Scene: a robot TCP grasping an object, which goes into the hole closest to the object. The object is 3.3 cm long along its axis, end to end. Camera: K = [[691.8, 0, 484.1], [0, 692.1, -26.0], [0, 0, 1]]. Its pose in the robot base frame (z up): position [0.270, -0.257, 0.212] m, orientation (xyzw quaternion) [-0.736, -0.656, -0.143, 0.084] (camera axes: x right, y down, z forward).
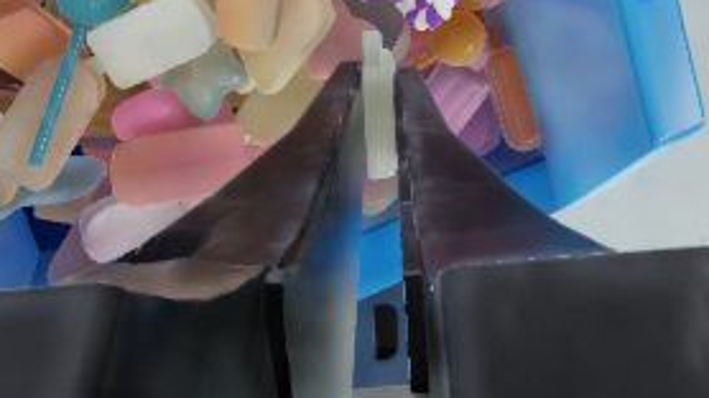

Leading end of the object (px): x=383, y=167
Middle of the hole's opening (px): x=385, y=330
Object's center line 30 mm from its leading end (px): x=377, y=44
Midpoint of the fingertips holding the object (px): x=378, y=58
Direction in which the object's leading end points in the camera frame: [-0.02, 0.92, 0.39]
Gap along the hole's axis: 58 mm
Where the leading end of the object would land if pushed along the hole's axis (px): x=391, y=326

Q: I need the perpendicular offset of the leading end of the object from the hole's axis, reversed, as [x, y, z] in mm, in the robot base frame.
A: [0.4, -1.8, 0.7]

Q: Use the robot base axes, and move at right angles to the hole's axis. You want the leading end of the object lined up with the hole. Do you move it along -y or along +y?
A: -y

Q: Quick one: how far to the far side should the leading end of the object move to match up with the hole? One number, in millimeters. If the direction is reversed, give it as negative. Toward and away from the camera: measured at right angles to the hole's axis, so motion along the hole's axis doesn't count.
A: -1

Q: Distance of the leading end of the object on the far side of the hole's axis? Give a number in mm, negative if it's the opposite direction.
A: 1

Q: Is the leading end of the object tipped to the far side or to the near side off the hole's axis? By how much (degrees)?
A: Near side, 8°

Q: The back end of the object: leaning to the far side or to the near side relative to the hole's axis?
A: Far side

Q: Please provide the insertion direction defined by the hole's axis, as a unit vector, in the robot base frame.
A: [0.90, 0.02, -0.44]
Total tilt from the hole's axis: 8°
